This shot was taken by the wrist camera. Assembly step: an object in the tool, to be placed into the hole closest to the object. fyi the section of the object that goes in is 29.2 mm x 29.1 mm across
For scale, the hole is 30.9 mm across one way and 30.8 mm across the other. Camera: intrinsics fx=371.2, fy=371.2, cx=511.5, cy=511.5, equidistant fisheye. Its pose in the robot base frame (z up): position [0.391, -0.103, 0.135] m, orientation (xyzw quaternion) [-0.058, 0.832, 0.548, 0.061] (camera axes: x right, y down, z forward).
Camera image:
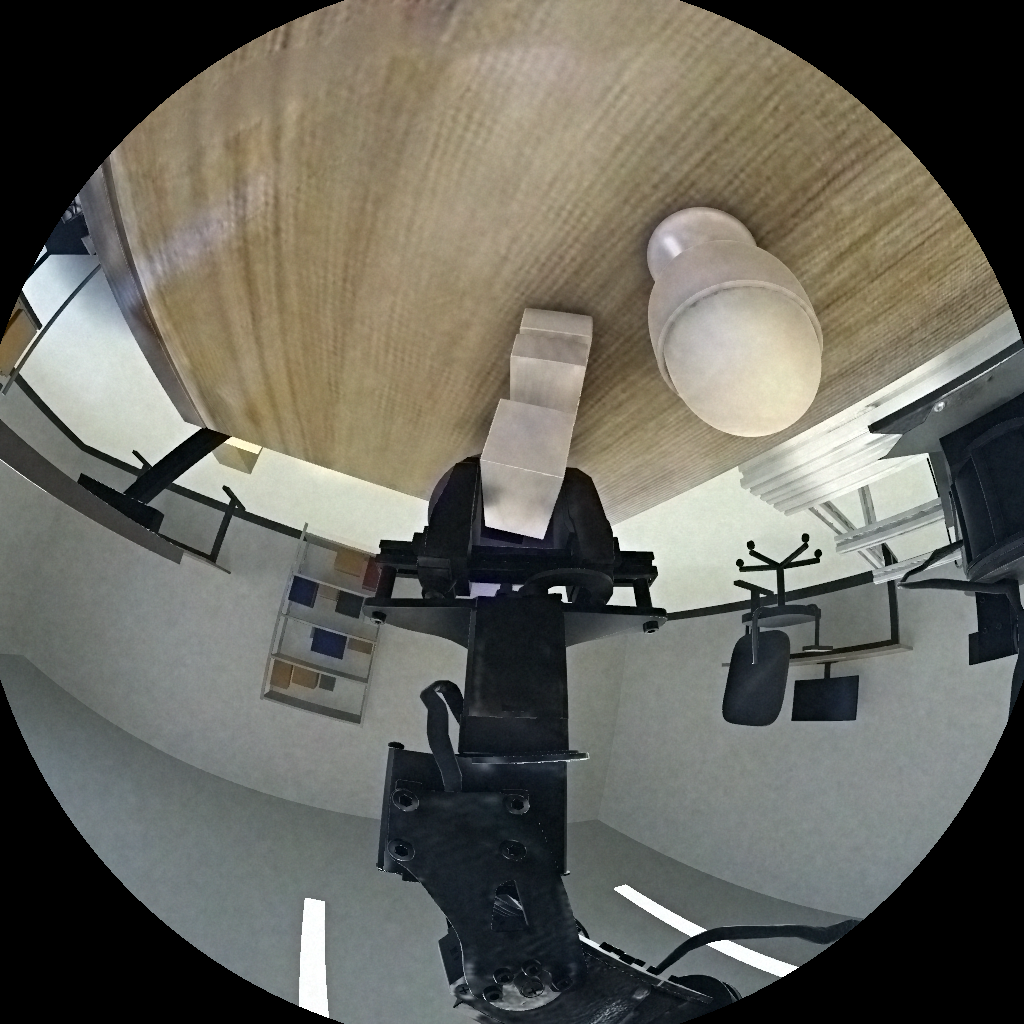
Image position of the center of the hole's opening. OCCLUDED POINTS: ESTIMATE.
[497, 510]

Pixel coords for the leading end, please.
[520, 506]

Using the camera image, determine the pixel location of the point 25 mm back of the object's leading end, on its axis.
[523, 483]

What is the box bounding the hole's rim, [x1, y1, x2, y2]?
[460, 479, 532, 544]

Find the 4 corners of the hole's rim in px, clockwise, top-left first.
[474, 479], [532, 489], [522, 544], [460, 533]

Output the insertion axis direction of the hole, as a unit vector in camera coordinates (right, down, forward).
[-0.03, 0.39, 0.92]

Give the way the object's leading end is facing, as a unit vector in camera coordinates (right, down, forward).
[-0.03, 0.40, 0.92]

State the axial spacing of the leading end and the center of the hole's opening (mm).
2.9

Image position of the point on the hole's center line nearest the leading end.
[497, 508]

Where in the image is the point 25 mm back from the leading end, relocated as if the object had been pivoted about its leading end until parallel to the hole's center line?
[523, 483]

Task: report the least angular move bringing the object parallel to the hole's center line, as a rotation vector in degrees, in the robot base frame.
[0, 0, 0]

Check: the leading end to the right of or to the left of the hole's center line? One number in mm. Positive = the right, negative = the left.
+11.6

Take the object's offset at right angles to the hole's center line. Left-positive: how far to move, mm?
11.6 mm

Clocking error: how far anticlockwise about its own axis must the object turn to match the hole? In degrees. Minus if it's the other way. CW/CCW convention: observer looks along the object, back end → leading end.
+2

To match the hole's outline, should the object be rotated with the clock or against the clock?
against

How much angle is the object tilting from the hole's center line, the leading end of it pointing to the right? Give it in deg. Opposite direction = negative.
0

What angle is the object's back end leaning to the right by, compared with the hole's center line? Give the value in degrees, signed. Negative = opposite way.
0

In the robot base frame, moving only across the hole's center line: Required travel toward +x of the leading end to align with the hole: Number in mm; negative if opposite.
+11.3

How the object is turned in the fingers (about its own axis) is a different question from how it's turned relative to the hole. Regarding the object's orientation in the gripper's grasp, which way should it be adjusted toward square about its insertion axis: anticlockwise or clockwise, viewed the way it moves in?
Anticlockwise

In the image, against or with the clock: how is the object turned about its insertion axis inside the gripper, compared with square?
with the clock

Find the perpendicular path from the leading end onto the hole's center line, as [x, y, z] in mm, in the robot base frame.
[11.3, 0.0, 3.0]

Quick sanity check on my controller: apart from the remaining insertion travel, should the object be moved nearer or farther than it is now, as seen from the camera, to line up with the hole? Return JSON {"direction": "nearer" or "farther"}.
{"direction": "nearer"}

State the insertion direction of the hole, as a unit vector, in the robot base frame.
[0.00, 1.00, 0.00]
